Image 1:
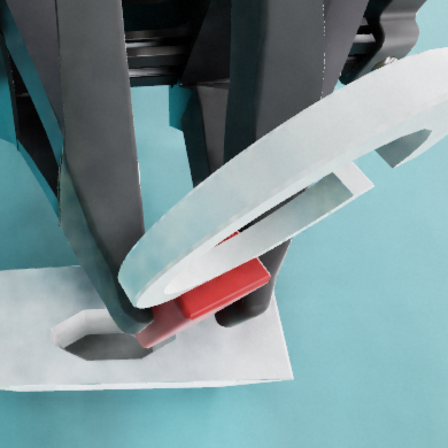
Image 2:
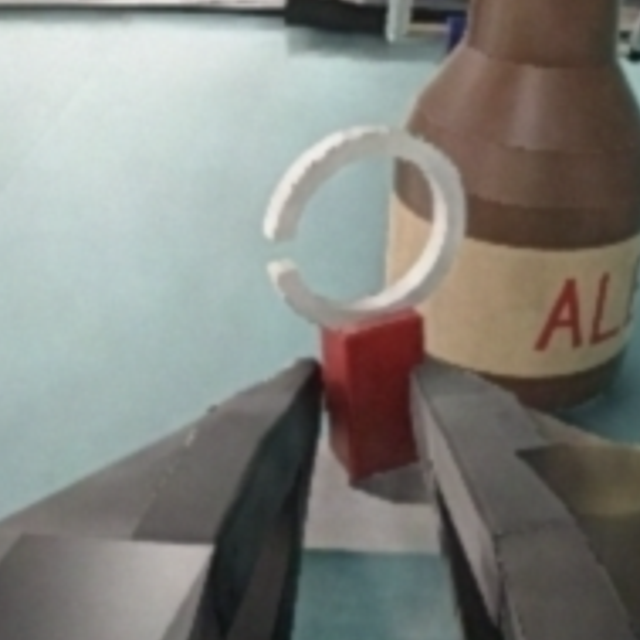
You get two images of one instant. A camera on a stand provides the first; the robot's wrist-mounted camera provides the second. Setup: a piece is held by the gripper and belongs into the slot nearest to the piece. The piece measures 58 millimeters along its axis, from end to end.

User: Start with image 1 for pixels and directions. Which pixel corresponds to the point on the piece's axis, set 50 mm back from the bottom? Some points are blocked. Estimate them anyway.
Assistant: (319, 166)

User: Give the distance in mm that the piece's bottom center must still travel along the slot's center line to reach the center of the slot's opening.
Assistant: 7.7 mm

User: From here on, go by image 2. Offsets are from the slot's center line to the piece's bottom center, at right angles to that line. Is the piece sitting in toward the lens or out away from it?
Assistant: in

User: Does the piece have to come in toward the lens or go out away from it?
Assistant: out

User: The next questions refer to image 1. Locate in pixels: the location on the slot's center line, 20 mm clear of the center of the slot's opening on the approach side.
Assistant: (116, 314)

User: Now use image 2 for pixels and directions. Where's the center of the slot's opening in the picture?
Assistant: (430, 483)

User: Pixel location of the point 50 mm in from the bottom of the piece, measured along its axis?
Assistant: (365, 180)

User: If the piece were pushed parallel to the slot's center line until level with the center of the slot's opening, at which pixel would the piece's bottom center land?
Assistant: (375, 490)

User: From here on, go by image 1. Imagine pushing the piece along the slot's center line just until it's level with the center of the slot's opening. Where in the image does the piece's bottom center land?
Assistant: (152, 320)

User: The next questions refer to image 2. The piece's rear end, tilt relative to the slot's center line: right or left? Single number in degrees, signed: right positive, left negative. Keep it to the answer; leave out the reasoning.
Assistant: -5

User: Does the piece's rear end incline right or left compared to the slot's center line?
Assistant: left

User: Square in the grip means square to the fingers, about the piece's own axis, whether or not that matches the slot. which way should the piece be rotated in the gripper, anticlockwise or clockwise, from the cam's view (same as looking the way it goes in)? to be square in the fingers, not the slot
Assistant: clockwise

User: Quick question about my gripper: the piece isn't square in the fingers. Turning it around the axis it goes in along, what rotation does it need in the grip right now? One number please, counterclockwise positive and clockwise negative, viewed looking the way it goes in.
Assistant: -24°

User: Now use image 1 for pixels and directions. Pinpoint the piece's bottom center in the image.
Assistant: (157, 313)

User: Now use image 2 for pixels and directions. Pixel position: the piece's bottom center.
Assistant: (377, 456)

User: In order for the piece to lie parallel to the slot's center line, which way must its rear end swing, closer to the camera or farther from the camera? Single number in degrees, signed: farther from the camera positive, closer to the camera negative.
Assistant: 0

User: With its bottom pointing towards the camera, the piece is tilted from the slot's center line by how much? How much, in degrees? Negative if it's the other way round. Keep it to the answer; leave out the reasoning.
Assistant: 0

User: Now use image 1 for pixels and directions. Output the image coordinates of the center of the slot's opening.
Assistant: (111, 333)

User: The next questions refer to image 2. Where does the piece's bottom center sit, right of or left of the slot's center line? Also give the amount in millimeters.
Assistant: left, 9.4 mm

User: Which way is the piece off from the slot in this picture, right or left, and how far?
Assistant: Left, 9.4 mm

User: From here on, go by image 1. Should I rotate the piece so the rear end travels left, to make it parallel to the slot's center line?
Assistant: yes
